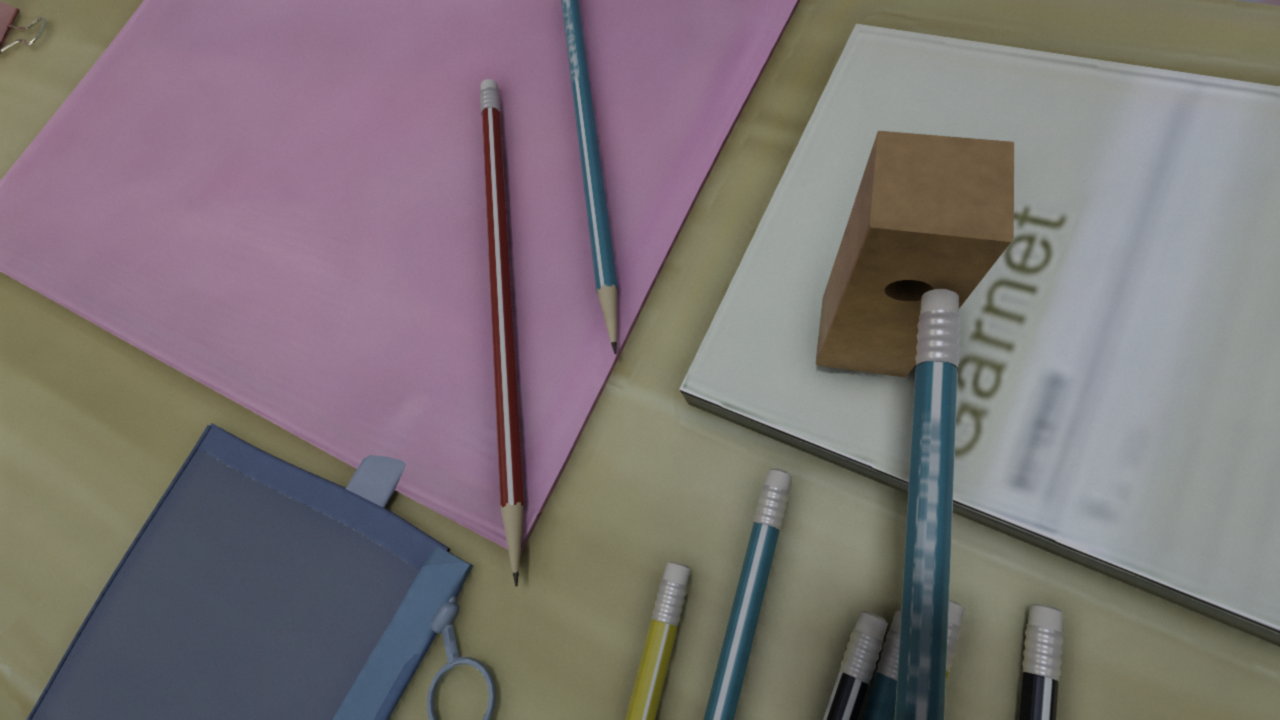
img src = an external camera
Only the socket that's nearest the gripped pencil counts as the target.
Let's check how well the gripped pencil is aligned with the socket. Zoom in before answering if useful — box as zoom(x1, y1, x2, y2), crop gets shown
zoom(880, 250, 1060, 430)
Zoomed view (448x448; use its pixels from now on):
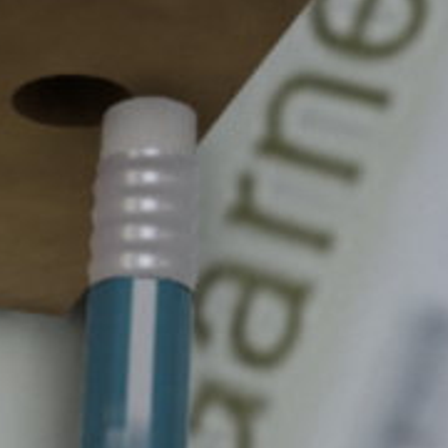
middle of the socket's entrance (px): [72, 101]
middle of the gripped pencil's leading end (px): [149, 110]
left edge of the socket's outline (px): [10, 101]
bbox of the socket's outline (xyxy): [11, 74, 134, 127]
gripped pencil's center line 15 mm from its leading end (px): [141, 291]
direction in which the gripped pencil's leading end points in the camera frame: [0.19, -0.93, 0.33]
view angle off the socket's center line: 63°
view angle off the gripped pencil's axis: 63°
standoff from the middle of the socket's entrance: 0.5 mm
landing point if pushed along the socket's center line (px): [150, 105]
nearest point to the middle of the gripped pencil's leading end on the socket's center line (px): [71, 107]
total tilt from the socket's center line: 0°
